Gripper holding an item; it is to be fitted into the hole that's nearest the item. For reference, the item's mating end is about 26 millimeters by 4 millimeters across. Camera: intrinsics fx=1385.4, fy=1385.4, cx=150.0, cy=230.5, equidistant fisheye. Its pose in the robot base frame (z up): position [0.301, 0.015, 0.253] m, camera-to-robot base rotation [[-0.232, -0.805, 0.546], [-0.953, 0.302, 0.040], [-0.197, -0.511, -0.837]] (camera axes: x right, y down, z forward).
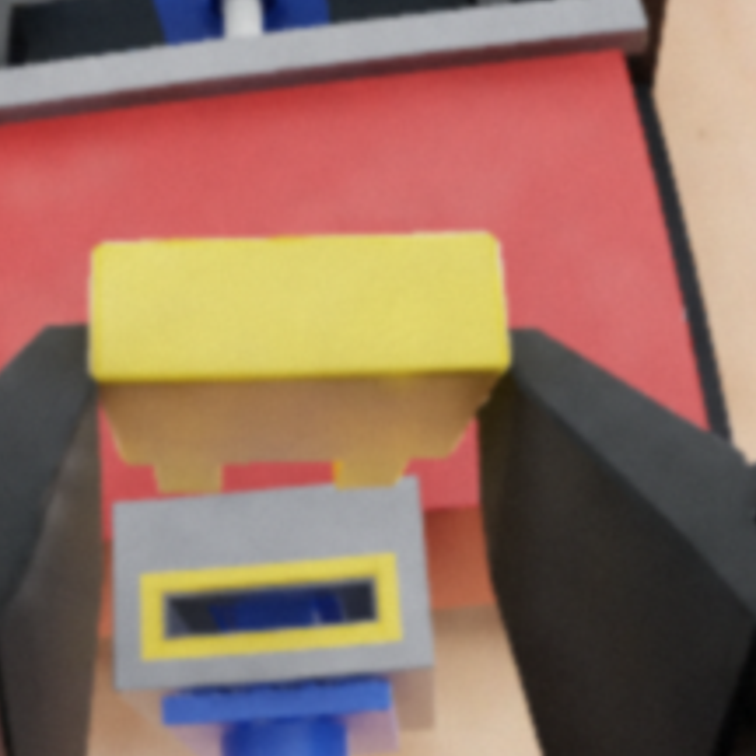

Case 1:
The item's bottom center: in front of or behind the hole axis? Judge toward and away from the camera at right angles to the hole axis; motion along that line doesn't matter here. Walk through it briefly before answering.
Bottom at (276, 480), hole at (268, 607)
Gap along the axis ≈ 29.7 mm
Pushed straight in, it lands at (302, 558)
Its miss has a component of 33.7 px away from the viewer
Scale that way ≈ 7.16 px/mm
Offset = 33.7 / 7.16 = 4.7 mm
Final answer: behind
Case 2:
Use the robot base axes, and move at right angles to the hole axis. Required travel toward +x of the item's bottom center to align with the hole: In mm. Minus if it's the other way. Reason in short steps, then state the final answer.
Move to the right ≈ -6.5 mm, along [0.07, -1.00, 0.00]
Move away from the viewer ≈ -4.7 mm, along [1.00, 0.07, 0.00]
x: -6.5 × 0.07 + -4.7 × 1.0 = -5.2 mm
Final answer: -5.2
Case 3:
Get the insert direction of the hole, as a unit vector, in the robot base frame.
[0.00, 0.00, -1.00]
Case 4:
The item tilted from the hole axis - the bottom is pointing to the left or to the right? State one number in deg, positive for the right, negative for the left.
-5
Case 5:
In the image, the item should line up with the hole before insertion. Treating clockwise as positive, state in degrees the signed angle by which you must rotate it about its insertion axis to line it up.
-2°
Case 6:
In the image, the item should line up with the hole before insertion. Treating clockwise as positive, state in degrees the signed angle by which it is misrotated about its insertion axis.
+2°
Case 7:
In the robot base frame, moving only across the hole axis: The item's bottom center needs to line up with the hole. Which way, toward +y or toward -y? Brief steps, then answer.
Move to the right ≈ -6.5 mm, along [0.07, -1.00, 0.00]
Move away from the viewer ≈ -4.7 mm, along [1.00, 0.07, 0.00]
y: -6.5 × -1.0 + -4.7 × 0.07 = 6.2 mm
Final answer: +y
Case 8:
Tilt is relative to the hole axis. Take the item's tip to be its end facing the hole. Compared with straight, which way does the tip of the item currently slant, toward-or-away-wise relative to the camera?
Away from the camera
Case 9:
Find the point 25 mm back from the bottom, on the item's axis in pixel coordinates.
(283, 427)
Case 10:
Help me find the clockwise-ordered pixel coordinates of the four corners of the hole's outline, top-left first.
(162, 591), (375, 574), (379, 622), (162, 639)
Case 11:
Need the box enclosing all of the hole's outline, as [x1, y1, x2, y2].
[162, 574, 379, 639]
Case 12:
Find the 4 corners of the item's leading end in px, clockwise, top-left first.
(168, 471), (384, 466), (385, 487), (168, 493)
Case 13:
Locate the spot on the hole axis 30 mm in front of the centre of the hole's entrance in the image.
(236, 536)
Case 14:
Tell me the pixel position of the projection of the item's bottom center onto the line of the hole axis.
(236, 537)
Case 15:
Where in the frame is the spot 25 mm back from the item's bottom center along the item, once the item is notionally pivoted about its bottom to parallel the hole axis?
(246, 389)
